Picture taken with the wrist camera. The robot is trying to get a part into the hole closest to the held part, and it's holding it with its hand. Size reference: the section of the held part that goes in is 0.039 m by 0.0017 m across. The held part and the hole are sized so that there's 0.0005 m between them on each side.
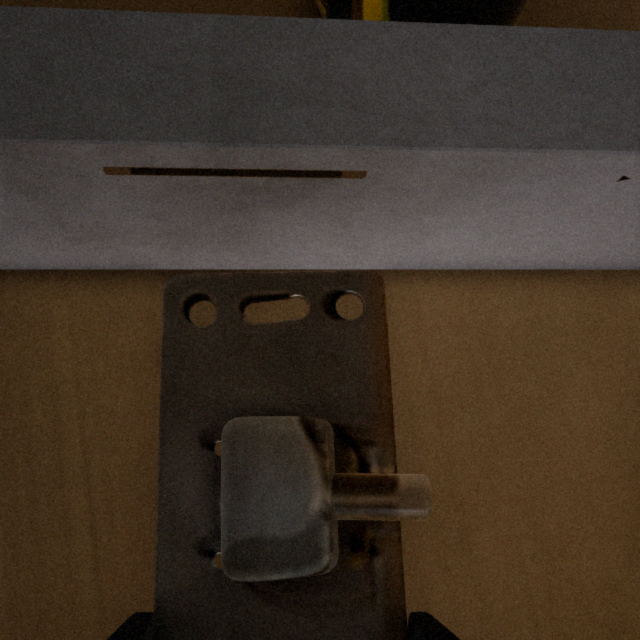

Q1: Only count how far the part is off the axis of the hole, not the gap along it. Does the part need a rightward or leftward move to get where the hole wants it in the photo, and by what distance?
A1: Leftward, 6.2 mm

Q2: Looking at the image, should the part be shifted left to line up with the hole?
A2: Yes

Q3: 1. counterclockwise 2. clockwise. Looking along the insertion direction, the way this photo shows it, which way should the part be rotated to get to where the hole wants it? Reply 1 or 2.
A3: 2

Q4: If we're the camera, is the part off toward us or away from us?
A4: toward us
